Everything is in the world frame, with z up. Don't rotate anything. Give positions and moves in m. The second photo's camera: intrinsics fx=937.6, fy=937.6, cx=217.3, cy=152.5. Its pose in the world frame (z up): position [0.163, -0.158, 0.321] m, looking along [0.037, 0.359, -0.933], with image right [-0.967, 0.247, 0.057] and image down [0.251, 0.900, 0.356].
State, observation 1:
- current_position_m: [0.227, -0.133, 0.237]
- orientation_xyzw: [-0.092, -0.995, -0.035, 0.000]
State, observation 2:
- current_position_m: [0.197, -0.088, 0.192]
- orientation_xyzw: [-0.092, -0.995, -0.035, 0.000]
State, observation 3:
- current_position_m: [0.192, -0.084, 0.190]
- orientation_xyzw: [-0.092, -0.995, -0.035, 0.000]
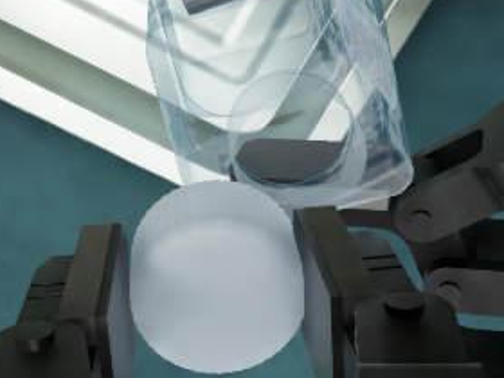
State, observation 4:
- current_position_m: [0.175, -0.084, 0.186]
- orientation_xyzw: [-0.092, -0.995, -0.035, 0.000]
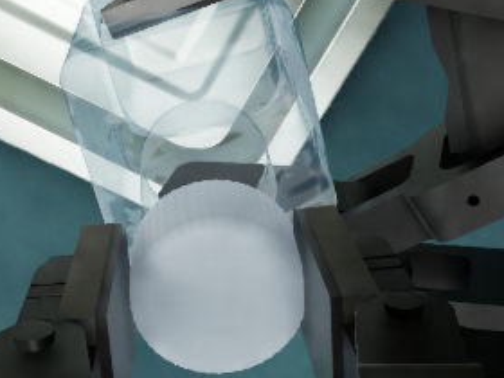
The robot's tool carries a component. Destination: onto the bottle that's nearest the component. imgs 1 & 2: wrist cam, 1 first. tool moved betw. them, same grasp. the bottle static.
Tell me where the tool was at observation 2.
[0.197, -0.088, 0.192]
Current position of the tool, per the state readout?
[0.175, -0.084, 0.186]
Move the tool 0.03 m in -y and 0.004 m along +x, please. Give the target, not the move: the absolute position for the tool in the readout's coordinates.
[0.179, -0.114, 0.186]
